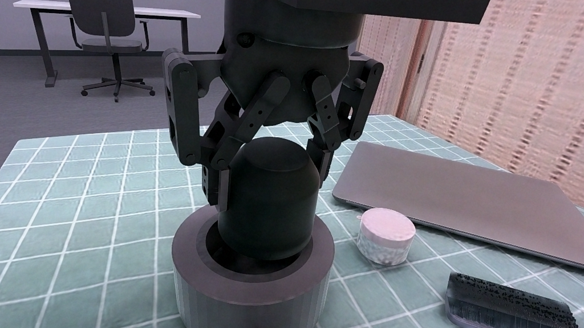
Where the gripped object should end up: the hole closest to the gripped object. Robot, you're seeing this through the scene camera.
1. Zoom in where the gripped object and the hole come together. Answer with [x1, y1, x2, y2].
[130, 88, 370, 328]
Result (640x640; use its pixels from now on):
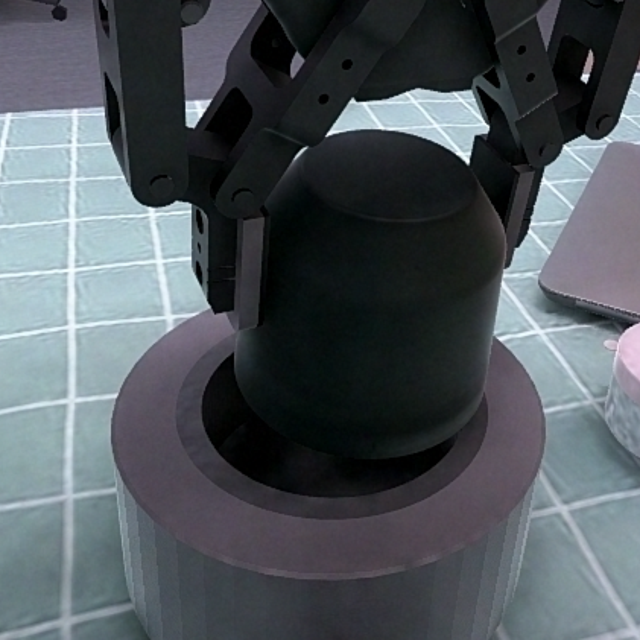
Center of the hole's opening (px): (335, 398)
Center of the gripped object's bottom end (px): (362, 358)
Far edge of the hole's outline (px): (341, 322)
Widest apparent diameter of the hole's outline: 263 px
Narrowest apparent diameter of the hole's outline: 176 px
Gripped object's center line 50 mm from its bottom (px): (381, 223)
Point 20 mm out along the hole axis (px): (338, 343)
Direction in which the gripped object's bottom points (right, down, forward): [-0.15, 0.83, 0.53]
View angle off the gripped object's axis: 46.8°
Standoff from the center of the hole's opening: 7.1 mm
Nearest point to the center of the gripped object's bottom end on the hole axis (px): (336, 379)
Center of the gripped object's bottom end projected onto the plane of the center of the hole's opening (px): (361, 377)

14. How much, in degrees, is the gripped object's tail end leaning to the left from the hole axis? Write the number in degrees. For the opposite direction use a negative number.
-3.0

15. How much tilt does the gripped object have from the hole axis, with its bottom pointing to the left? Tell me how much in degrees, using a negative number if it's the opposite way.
3.0

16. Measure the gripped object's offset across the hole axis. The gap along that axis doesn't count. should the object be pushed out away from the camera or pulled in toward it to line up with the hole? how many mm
pulled in toward the camera, 10.0 mm

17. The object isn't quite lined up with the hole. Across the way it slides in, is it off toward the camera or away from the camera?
away

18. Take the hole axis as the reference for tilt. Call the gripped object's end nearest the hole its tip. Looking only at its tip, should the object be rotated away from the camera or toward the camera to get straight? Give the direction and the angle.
Toward the camera, 5.5°

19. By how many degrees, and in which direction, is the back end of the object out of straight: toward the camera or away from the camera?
5.5°, toward the camera

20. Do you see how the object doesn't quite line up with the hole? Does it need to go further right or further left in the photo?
It needs to go further left.

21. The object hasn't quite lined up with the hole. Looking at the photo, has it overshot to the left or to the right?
It has overshot to the right.
